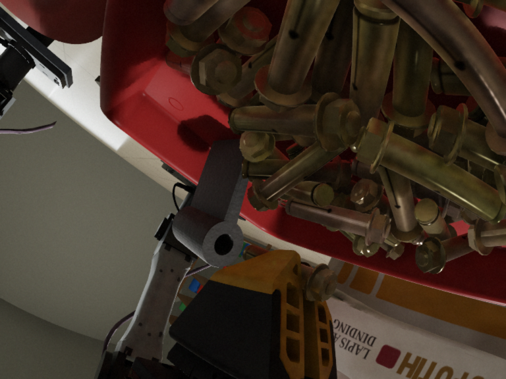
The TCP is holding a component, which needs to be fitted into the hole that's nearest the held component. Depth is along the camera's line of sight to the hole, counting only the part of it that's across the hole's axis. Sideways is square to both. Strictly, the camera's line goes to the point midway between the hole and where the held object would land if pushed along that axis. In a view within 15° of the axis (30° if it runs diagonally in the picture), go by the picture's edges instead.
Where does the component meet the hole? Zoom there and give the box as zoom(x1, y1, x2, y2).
zoom(190, 200, 290, 300)
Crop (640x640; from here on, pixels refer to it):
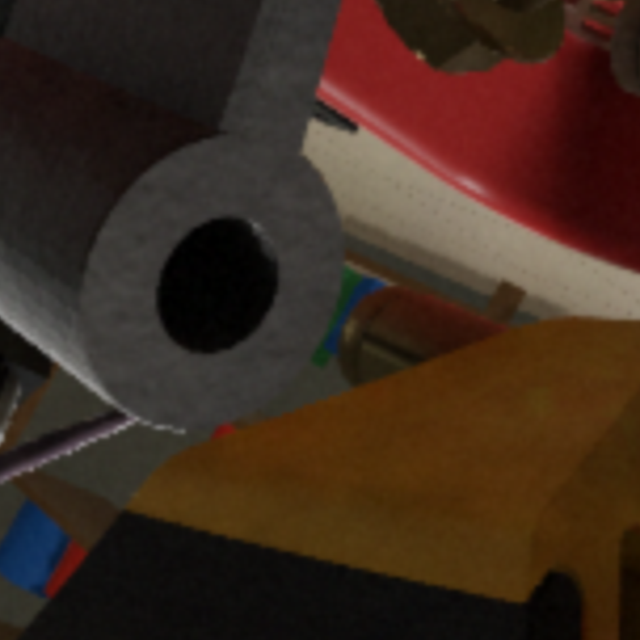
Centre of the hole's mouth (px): [219, 286]
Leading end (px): [379, 338]
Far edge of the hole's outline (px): [268, 312]
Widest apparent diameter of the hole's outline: 144 px
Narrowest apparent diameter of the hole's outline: 114 px
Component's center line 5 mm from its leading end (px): [412, 353]
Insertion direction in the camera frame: [-0.63, -0.13, 0.77]
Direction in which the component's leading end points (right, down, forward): [-0.63, -0.09, 0.77]
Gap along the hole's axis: 20.4 mm
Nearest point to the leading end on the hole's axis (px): [336, 351]
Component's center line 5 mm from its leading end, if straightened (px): [412, 355]
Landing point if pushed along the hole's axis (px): [259, 275]
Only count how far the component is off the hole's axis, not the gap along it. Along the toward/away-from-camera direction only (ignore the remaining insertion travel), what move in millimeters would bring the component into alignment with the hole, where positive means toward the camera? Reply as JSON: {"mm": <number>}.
{"mm": 4.0}
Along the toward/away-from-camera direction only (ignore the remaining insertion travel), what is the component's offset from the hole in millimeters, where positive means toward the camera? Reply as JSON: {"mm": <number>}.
{"mm": -4.0}
